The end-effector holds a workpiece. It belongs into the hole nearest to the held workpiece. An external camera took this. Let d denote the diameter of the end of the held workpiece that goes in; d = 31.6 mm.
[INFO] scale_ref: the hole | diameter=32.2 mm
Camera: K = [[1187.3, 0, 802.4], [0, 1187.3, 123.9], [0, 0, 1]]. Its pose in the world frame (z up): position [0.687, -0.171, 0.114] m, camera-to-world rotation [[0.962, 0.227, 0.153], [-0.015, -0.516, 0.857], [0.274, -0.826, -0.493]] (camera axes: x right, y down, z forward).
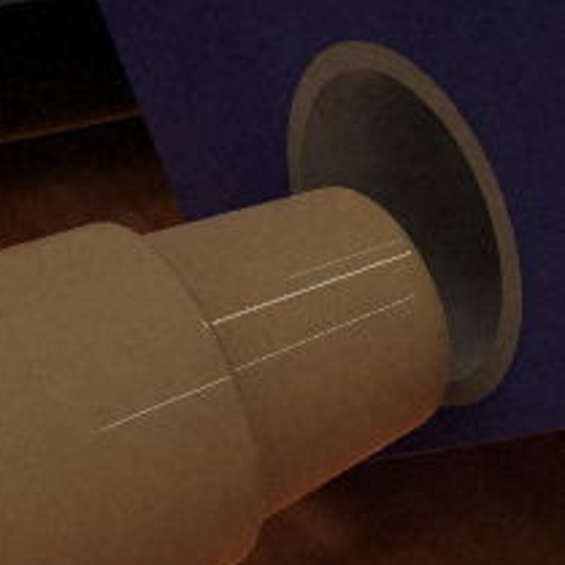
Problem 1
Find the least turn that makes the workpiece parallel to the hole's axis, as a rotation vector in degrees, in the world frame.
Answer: [0, 0, 0]

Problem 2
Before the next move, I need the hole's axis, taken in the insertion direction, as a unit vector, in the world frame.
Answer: [0.64, 0.77, 0.00]

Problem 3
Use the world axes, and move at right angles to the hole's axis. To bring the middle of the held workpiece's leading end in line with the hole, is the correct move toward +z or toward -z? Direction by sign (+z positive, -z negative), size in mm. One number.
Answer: 7.0

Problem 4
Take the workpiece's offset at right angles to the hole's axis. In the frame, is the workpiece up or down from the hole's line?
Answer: It's down from the line in the frame.

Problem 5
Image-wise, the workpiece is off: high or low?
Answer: Low

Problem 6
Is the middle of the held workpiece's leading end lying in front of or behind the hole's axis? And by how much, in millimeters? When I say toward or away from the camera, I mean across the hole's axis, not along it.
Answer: 3.7 mm behind

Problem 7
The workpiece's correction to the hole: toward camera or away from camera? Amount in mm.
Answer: Toward camera, 3.7 mm.
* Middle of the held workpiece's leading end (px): (375, 304)
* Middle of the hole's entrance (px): (394, 228)
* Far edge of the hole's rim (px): (322, 259)
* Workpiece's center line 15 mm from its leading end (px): (228, 366)
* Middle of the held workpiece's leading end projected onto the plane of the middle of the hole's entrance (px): (400, 294)
